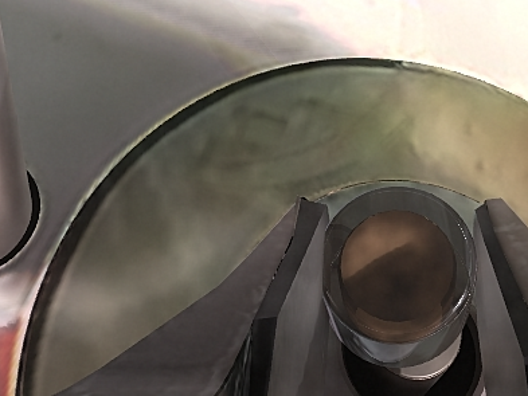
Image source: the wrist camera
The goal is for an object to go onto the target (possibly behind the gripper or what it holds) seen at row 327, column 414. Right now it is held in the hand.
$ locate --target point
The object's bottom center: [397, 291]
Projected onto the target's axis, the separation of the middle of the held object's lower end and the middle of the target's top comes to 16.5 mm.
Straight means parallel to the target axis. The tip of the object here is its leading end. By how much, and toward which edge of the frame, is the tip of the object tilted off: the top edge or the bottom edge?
5° toward the top edge

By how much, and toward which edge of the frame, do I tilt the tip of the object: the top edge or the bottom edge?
5° toward the bottom edge

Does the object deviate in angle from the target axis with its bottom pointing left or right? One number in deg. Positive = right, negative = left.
14

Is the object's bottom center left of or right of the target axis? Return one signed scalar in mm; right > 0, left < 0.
-6.9

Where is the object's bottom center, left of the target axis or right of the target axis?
Left
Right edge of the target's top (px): [463, 330]
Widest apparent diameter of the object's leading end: 148 px
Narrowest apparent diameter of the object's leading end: 147 px
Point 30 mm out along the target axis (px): [459, 263]
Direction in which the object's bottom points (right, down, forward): [0.02, 0.55, 0.84]
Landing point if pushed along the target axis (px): [377, 324]
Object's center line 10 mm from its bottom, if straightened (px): [412, 268]
